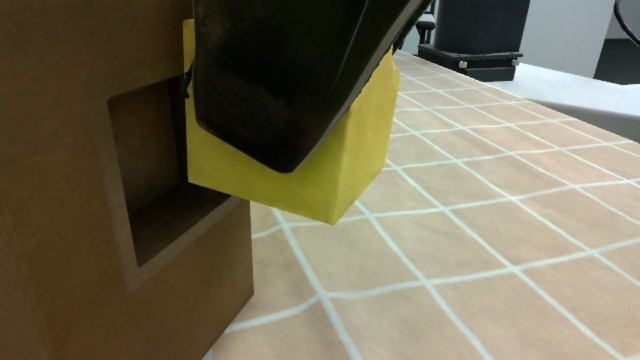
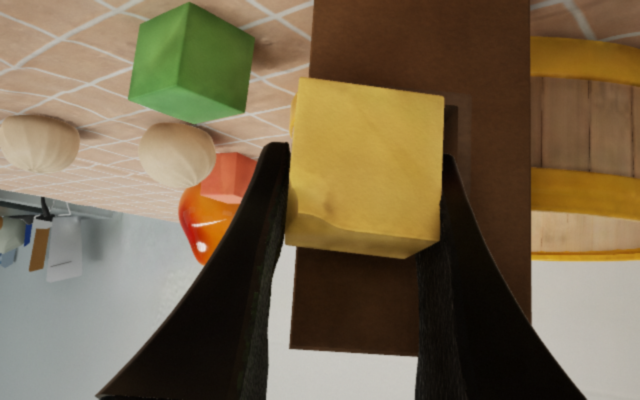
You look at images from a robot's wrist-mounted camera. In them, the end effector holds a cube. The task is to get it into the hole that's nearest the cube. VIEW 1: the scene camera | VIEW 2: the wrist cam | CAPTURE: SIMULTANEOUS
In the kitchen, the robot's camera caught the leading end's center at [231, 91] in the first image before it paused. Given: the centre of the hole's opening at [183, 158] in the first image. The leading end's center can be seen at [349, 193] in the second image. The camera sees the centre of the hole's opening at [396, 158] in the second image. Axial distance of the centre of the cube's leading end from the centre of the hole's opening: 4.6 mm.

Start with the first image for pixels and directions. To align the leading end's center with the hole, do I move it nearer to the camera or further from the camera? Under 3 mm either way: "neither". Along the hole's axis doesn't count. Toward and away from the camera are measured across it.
Nearer
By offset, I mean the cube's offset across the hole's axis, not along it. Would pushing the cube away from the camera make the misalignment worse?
Yes
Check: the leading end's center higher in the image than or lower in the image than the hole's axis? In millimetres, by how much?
17.1 mm higher
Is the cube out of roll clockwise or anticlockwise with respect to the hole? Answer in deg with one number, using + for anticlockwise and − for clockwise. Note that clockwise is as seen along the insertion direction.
-1
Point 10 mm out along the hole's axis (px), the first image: [221, 166]
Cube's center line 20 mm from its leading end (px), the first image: [308, 109]
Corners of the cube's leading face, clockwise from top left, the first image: [181, 19], [271, 7], [265, 138], [186, 185]
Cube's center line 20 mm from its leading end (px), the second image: [360, 173]
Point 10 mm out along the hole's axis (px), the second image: [403, 149]
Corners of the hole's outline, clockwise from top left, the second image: [339, 94], [458, 103], [456, 224], [332, 215]
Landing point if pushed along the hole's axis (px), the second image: [347, 195]
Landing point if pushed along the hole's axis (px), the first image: [214, 88]
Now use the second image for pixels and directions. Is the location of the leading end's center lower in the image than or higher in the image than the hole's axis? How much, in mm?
11.5 mm lower
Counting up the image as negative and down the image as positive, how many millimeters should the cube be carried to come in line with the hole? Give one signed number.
-11.5 mm
